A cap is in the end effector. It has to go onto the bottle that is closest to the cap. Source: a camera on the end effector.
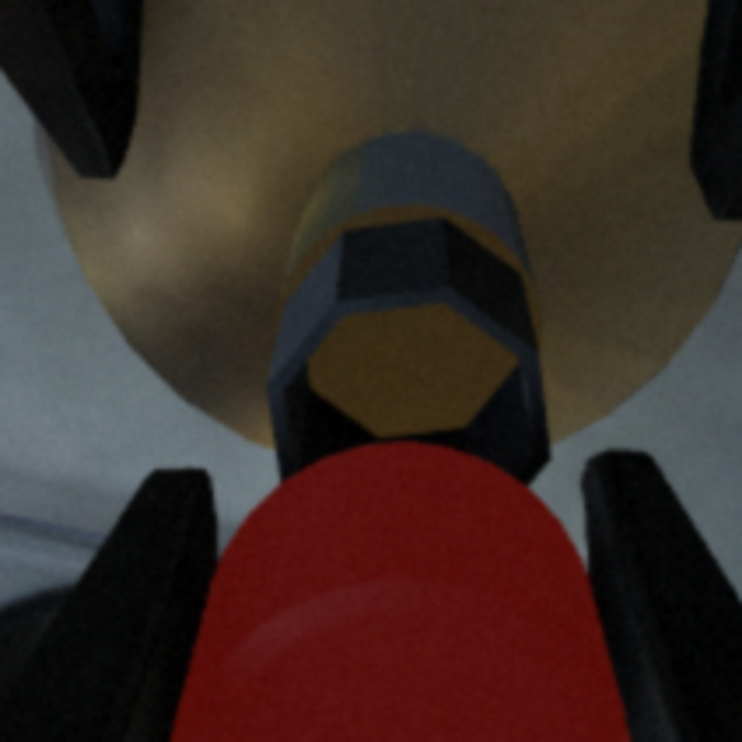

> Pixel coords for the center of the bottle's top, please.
[410, 424]

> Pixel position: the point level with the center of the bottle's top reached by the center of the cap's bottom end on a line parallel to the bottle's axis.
[400, 536]

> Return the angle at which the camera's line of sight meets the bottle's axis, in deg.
31°

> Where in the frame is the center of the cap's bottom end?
[400, 623]

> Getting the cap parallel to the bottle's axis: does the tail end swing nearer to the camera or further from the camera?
Further

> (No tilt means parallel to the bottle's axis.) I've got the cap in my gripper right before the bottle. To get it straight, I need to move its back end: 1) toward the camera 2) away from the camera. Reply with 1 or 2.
2

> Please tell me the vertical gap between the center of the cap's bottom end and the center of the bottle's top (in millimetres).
11 mm

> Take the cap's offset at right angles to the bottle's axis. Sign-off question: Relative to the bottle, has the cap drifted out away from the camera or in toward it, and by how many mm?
Out away from the camera, 11 mm

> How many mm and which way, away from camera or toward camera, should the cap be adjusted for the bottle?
11 mm toward the camera.
